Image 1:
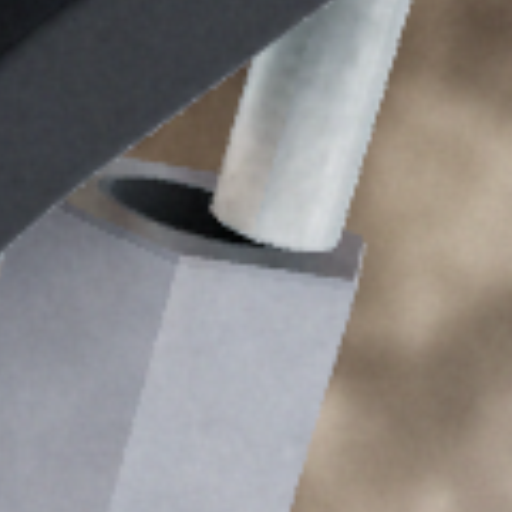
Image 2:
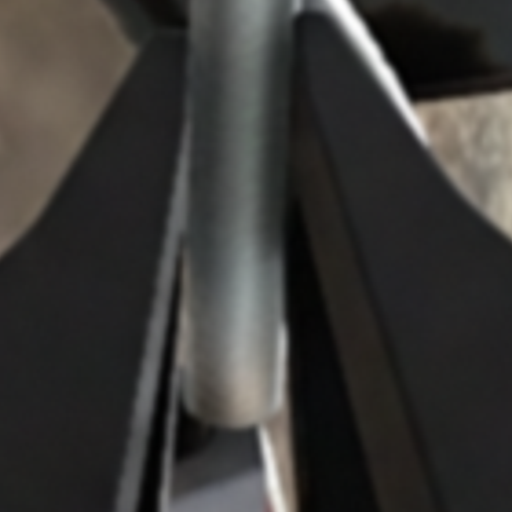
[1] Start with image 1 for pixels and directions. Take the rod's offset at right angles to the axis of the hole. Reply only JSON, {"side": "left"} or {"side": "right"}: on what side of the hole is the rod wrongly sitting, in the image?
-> {"side": "right"}
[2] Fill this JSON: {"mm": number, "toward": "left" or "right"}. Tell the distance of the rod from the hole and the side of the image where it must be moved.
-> {"mm": 4.7, "toward": "left"}
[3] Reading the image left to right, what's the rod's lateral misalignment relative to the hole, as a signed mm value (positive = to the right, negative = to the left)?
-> +4.7 mm
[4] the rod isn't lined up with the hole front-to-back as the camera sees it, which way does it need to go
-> back, away from the camera
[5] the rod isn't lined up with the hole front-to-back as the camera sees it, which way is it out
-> forward, toward the camera
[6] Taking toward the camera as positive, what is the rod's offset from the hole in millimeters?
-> 7.1 mm
